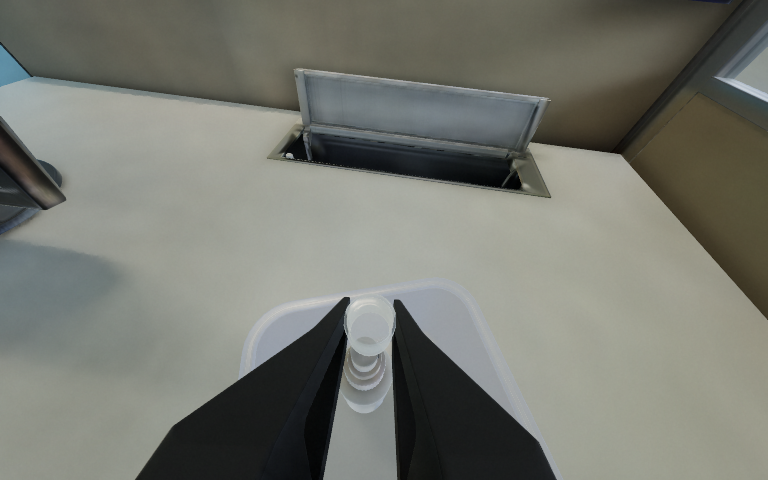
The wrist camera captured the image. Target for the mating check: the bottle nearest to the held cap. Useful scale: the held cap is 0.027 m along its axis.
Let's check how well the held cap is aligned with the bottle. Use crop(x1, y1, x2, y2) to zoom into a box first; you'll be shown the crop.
crop(320, 260, 430, 370)
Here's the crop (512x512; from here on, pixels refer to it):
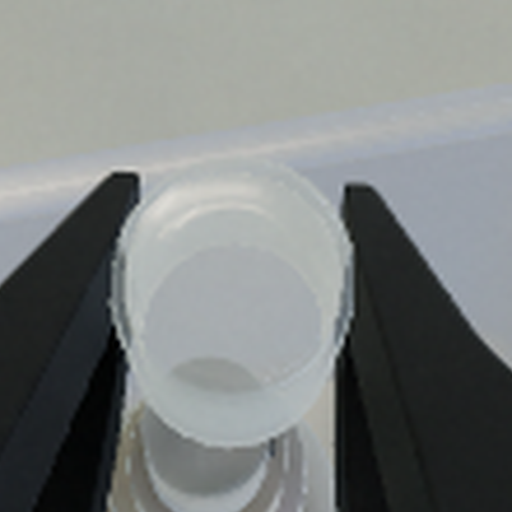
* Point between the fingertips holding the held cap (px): (239, 224)
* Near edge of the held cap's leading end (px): (232, 448)
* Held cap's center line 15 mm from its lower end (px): (233, 302)
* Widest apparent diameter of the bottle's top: 142 px
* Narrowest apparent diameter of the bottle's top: 131 px
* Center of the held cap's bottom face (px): (233, 336)
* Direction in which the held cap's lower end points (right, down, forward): [-0.05, 0.54, 0.84]
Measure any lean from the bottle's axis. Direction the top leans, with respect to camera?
Toward the camera.
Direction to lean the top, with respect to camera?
Away from the camera.
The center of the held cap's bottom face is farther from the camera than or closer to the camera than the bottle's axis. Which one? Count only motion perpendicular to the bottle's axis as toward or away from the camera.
Farther
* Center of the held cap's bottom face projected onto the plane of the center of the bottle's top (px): (232, 343)
